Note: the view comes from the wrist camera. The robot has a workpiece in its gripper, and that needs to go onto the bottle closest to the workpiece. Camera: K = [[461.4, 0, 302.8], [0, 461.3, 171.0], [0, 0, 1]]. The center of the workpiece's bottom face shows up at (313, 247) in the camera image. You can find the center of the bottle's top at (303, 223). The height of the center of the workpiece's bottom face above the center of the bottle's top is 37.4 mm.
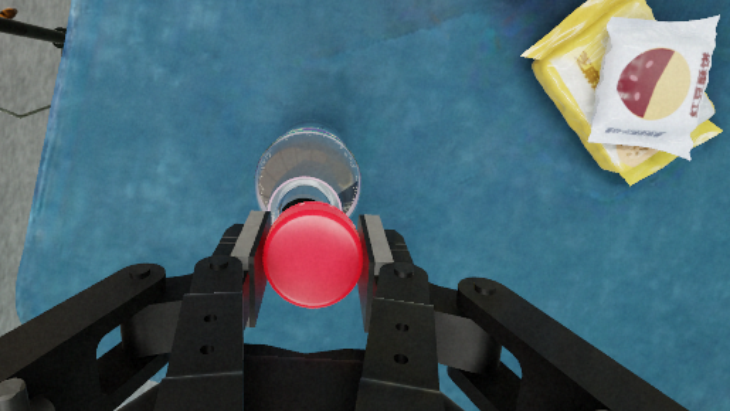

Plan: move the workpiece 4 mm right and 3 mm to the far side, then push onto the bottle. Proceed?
No. That move goes the wrong way. Tilt the workpiece's back end 6° to the far side, pivoting on its leading end. Shift the workpiece 4 mm left and 3 mm to the far side. Then guide it straight on.
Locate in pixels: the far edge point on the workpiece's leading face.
(309, 293)
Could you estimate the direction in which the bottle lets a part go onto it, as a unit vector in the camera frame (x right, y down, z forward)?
[0.03, -0.17, 0.99]
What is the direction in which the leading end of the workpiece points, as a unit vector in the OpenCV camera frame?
[0.03, -0.06, 1.00]
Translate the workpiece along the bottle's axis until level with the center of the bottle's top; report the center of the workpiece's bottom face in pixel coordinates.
(314, 217)
